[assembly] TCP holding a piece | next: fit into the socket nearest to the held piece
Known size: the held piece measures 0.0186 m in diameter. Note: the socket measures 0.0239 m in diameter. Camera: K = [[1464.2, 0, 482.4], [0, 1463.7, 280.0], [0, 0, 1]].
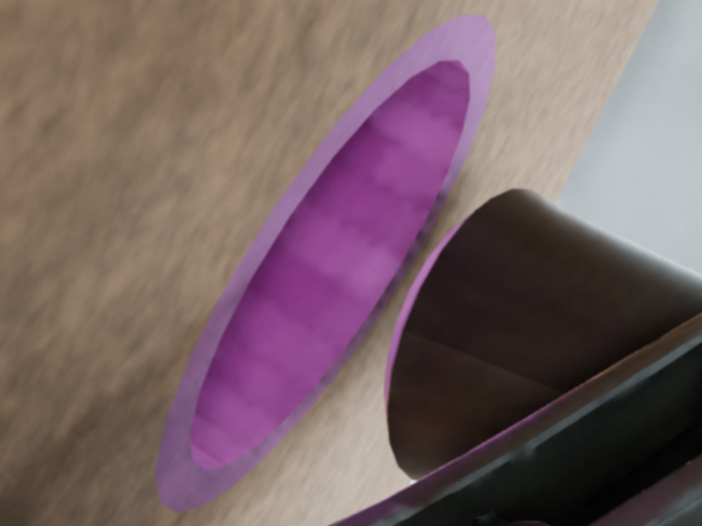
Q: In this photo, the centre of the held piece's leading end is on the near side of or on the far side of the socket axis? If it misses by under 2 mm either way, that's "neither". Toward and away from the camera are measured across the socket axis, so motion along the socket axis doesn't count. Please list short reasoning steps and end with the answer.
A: Leading end at (451, 325), socket at (339, 268)
Gap along the axis ≈ 3.9 mm
Pushed straight in, it lands at (397, 291)
Its miss has a component of 61.3 px to the far side
Scale that way ≈ 4.01 px/mm
Offset = 61.3 / 4.01 = 15.3 mm
Answer: far side
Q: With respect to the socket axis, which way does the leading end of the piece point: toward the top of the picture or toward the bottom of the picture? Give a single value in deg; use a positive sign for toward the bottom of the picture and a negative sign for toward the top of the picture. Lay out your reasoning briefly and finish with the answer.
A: Leading end at (451, 325)
10 mm back along its center line: (595, 384)
If it were straight, that would be at (591, 414)
The difference has a component of 26.9 px toward the top of the picture
At about 17.14 px/mm, that's 26.9 / 17.14 = 1.6 mm
Its rear end leans asin(1.6 / 10) = 9° that way, so its leading end points toward the bottom of the picture
Answer: 9
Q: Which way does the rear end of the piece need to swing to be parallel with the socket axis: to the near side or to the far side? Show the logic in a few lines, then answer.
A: If it were straight, the piece would be seen about 81° from end-on
It's seen about 63° from end-on
Its rear end leans 81 - 63 = 18° to the near side, so its leading end points to the far side
Answer: far side
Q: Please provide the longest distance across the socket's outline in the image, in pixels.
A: 482
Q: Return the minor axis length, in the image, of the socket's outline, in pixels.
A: 120
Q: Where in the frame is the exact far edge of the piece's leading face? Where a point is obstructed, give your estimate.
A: (504, 352)
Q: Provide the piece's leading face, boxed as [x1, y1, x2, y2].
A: [364, 189, 526, 459]
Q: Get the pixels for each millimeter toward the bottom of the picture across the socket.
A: 19.8
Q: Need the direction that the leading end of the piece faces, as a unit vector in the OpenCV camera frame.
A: [-0.84, -0.32, 0.44]
